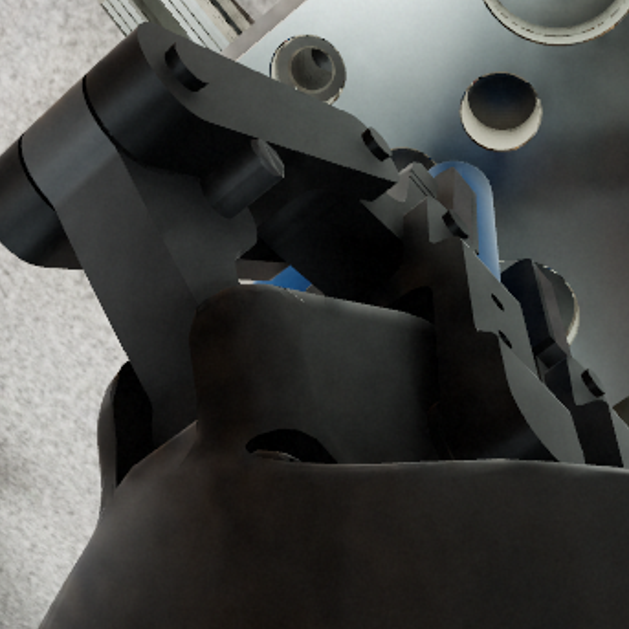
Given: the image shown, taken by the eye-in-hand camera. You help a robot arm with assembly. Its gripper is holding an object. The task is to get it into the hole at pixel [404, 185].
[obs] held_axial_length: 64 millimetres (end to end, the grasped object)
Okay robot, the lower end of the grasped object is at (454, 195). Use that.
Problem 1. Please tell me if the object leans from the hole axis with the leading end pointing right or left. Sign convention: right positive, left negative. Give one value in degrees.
-3
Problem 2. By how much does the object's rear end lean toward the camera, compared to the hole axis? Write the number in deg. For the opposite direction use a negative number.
2
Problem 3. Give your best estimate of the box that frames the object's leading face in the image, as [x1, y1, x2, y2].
[416, 159, 491, 231]
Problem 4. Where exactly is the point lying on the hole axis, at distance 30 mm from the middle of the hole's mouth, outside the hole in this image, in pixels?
(386, 231)
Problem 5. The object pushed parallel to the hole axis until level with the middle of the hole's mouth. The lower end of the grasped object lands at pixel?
(454, 194)
